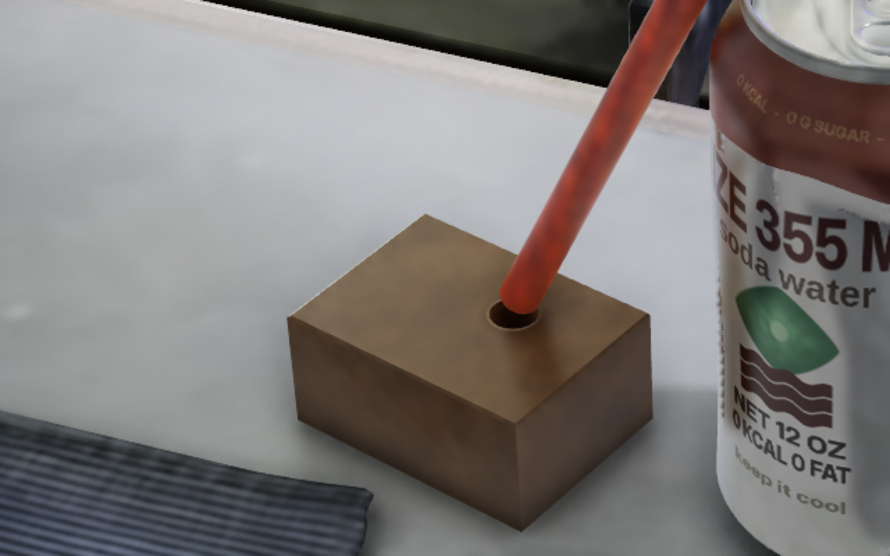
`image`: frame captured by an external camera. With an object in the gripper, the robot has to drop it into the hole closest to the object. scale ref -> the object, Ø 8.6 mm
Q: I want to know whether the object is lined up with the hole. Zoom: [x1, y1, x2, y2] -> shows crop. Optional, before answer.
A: [430, 180, 610, 360]
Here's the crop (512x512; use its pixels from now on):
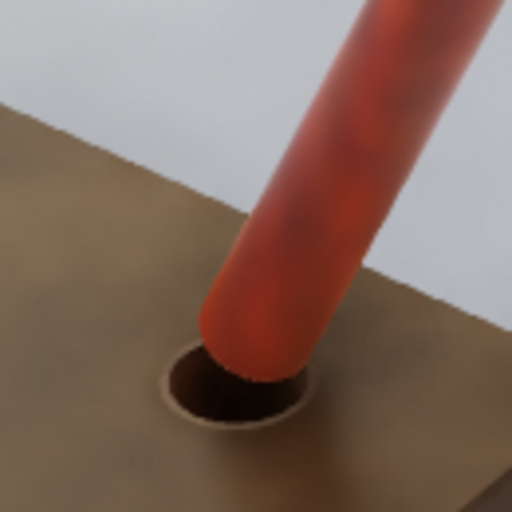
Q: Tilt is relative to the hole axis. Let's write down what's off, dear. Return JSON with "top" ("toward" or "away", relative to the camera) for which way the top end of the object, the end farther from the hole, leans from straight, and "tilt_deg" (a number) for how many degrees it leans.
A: {"top": "toward", "tilt_deg": 14}
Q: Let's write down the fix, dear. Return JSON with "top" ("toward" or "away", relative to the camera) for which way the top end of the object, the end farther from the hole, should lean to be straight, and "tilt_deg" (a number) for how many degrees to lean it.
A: {"top": "away", "tilt_deg": 14}
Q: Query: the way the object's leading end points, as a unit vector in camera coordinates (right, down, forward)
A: [-0.31, 0.60, 0.74]
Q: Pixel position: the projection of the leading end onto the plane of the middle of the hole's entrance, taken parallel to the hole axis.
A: (253, 356)
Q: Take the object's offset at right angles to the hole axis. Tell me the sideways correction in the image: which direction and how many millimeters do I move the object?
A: Left, 1.2 mm
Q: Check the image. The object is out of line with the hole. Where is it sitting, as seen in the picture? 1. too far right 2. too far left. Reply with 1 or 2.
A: 1
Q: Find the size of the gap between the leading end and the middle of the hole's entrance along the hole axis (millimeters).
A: 1.7 mm
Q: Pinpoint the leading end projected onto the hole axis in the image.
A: (237, 360)
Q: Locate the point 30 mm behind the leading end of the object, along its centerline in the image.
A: (392, 78)
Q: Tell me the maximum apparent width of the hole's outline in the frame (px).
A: 140 px
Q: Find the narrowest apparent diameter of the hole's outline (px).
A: 86 px
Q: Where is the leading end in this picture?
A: (252, 337)
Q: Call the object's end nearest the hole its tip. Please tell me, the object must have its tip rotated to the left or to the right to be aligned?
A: To the right.
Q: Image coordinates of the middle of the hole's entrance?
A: (238, 380)
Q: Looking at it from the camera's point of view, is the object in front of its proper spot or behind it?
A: behind
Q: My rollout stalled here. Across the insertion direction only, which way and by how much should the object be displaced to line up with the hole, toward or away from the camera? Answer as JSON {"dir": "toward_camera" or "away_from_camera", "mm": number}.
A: {"dir": "toward_camera", "mm": 2.7}
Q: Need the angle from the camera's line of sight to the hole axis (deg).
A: 52 degrees
